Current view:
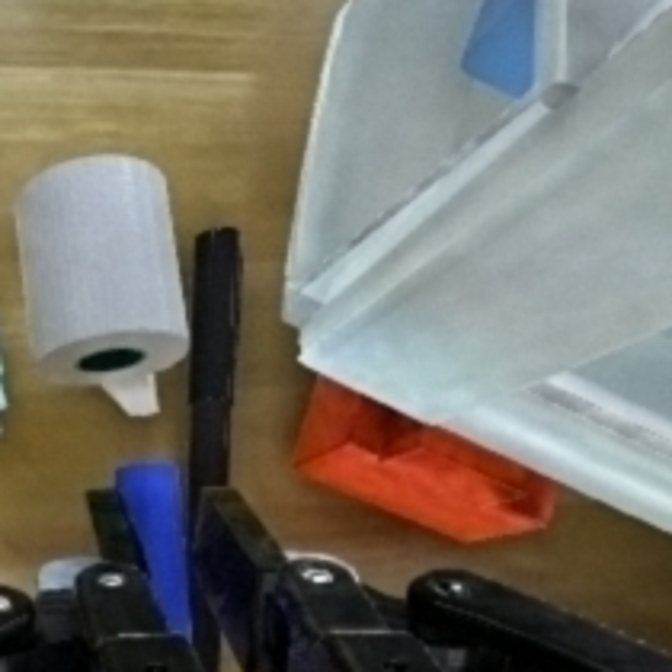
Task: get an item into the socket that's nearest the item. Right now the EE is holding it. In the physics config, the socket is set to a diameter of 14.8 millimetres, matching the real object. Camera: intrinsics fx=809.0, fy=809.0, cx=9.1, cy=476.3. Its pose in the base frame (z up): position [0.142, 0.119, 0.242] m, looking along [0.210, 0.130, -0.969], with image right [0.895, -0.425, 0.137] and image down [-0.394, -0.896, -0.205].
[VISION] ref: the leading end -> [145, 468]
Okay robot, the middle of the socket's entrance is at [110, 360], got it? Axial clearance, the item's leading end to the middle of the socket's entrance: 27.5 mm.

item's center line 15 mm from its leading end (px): [150, 538]
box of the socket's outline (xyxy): [78, 349, 142, 371]
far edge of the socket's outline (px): [112, 370]
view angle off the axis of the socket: 72°
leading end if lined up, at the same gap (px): [125, 476]
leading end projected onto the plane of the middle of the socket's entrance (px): [128, 348]
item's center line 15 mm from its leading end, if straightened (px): [154, 537]

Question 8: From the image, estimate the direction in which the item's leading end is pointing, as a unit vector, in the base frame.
[0.39, 0.92, 0.01]

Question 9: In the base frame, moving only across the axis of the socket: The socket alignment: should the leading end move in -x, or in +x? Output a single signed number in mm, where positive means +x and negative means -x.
-2.0

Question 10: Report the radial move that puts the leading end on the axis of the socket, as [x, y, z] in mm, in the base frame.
[-2.0, 0.7, -7.6]

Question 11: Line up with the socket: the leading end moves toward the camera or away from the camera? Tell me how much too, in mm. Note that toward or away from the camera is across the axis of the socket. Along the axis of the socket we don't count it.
Can't tell exactly from this view: probably between 1.0 mm away and 12.0 mm away. I'd look again from closer, or from another side.

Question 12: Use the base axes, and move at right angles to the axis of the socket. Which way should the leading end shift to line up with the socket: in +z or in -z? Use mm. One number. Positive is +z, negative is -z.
-7.6
